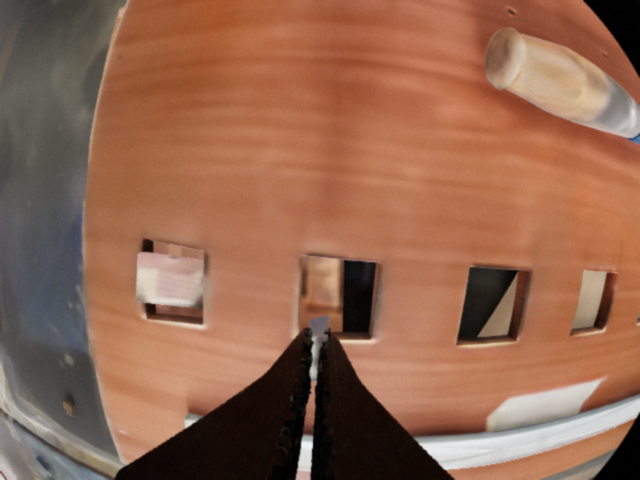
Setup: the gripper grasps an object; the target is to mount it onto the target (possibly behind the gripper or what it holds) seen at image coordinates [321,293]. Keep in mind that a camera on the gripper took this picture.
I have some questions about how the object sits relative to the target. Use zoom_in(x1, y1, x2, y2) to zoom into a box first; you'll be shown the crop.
zoom_in(260, 230, 430, 400)
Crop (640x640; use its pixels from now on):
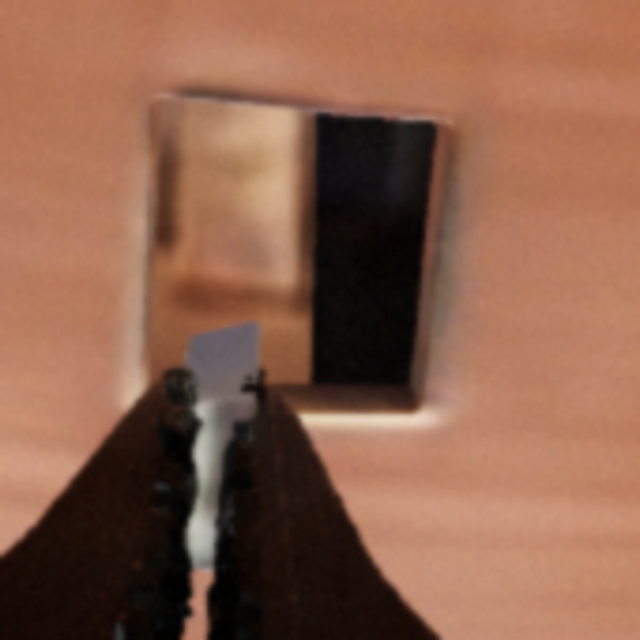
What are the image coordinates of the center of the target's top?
(232, 239)
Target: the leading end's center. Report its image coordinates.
(217, 403)
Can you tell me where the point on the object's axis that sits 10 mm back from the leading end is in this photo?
(210, 470)
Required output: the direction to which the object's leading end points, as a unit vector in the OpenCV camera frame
[0.05, -0.28, 0.96]
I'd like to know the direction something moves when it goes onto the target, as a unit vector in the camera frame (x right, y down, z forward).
[0.03, -0.08, 1.00]
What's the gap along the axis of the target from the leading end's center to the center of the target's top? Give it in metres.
Unclear from nearly end-on: about 0.0270 to 0.0410 m. A side view would settle it.
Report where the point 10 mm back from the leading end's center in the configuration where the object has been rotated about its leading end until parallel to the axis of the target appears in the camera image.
(213, 450)
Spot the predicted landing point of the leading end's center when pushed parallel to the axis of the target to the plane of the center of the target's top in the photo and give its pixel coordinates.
(227, 302)
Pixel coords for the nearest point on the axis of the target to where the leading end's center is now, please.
(224, 324)
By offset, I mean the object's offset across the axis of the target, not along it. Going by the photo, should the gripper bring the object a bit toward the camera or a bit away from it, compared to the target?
A bit toward the camera, 7.7 mm.
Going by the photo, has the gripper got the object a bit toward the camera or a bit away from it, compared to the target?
A bit away from the camera, 7.7 mm.
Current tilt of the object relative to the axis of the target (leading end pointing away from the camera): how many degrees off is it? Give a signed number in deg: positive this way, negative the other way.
-11.7
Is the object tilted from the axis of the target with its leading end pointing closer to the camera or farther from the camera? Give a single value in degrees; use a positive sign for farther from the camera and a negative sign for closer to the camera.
-11.7
